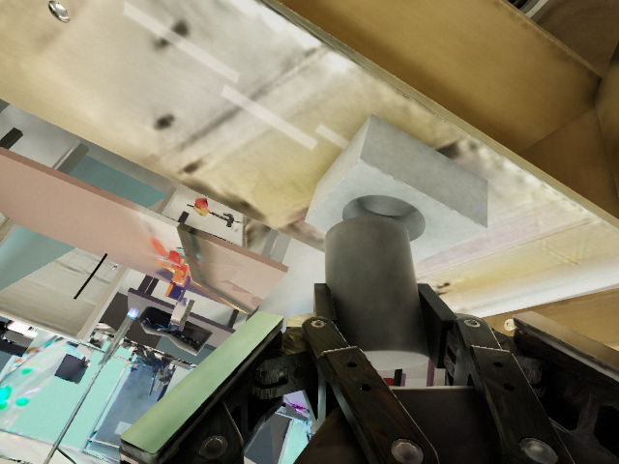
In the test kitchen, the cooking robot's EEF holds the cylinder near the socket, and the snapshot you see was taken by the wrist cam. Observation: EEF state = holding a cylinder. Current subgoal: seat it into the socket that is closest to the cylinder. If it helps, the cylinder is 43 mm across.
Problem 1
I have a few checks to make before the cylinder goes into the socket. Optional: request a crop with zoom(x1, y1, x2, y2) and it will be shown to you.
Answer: zoom(240, 140, 510, 410)
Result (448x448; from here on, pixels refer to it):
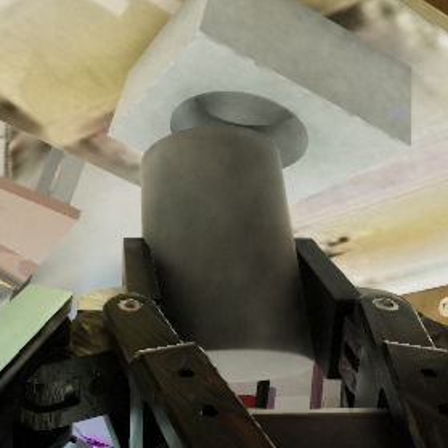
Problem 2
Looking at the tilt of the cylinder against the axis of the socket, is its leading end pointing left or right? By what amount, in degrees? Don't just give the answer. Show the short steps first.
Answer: Leading end at [208, 162]
50 mm back along its center line: [223, 323]
If it were straight, that would be at [174, 316]
The difference has a component of 50.5 px right
At about 3.81 px/mm, that's 50.5 / 3.81 = 13.3 mm
Its tail end leans asin(13.3 / 50) = 15° that way, so its leading end points left
Final answer: 15° left
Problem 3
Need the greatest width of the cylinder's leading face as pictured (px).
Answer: 139
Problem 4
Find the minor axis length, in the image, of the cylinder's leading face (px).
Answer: 69
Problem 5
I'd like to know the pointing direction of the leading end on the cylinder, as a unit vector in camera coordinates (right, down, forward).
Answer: [0.01, -0.85, 0.52]
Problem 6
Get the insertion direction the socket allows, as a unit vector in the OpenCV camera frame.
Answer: [0.27, -0.82, 0.51]
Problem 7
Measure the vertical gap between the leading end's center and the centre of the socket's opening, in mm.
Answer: 11.4
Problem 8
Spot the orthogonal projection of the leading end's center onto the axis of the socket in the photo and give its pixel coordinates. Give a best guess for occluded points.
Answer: [230, 165]
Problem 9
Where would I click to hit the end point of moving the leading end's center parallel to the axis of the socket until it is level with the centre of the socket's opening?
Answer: [215, 133]
